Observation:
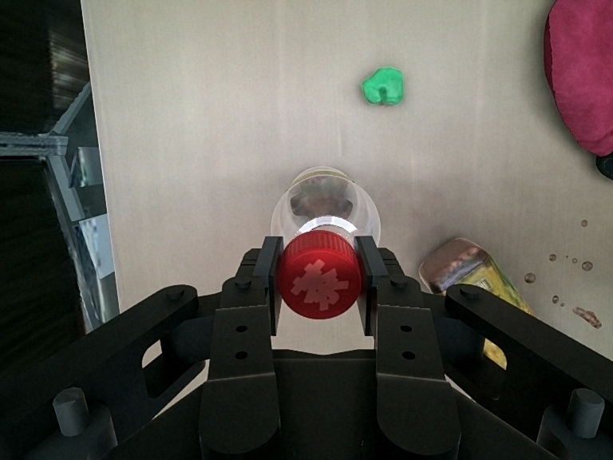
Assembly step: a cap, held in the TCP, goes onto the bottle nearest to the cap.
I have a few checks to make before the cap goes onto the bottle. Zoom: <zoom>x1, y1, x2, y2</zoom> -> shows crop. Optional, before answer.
<zoom>260, 200, 390, 330</zoom>
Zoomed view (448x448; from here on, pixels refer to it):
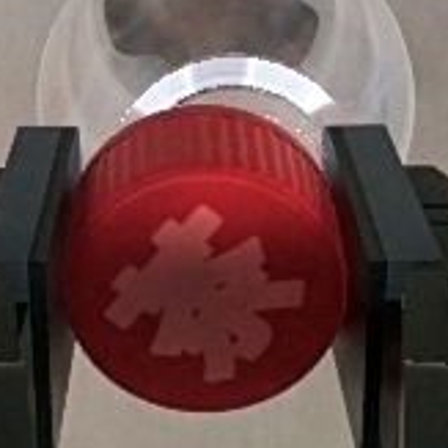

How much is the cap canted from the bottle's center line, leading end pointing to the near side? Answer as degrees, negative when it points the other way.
11

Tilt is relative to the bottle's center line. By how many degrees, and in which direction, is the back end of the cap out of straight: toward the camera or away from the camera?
11°, away from the camera

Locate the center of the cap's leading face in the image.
[202, 226]

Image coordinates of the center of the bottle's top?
[238, 216]

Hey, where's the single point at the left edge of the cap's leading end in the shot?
[70, 232]

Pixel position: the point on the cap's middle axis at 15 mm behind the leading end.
[204, 293]

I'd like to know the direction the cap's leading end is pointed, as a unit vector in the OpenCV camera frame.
[0.01, -0.37, 0.93]

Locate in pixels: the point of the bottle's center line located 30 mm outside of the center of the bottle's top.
[246, 304]

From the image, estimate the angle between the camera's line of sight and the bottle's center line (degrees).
16 degrees

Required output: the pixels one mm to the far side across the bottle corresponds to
8.5

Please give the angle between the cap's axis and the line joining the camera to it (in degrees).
27 degrees

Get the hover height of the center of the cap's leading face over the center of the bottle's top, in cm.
0.46 cm

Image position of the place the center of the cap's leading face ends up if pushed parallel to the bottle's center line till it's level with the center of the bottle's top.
[202, 214]
